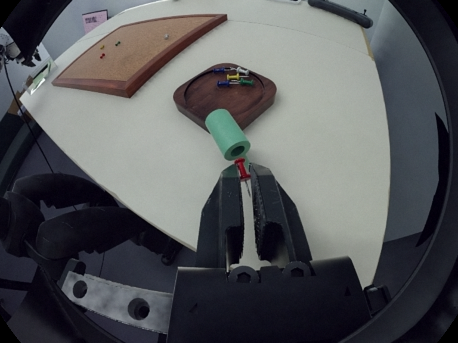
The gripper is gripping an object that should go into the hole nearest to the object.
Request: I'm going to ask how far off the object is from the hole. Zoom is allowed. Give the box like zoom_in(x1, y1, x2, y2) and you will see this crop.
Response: zoom_in(200, 120, 300, 220)
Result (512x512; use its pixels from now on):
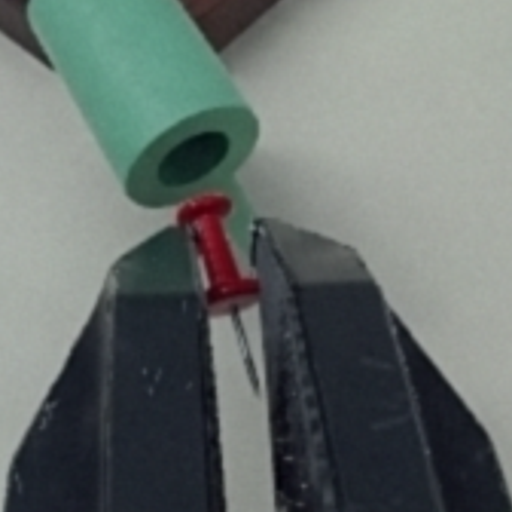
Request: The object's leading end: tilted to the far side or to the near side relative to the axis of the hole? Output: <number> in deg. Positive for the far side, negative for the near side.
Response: -3
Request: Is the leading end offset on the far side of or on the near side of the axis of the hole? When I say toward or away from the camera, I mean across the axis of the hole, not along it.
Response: Far side
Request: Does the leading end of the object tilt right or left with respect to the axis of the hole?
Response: Right
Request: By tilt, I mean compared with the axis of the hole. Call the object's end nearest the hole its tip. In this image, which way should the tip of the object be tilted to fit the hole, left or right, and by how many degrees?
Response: Left, 13 degrees
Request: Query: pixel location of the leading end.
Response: [201, 204]
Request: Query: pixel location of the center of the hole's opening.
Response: [193, 159]
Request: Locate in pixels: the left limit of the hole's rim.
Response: [158, 180]
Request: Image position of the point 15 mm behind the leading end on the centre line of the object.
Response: [237, 324]
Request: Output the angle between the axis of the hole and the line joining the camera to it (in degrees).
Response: 60
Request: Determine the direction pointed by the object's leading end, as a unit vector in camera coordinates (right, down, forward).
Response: [-0.24, -0.90, 0.36]
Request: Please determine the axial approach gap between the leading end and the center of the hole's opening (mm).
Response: 5
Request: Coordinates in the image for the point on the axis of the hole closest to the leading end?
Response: [212, 189]
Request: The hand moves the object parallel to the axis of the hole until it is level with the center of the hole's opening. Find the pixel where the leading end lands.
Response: [183, 173]
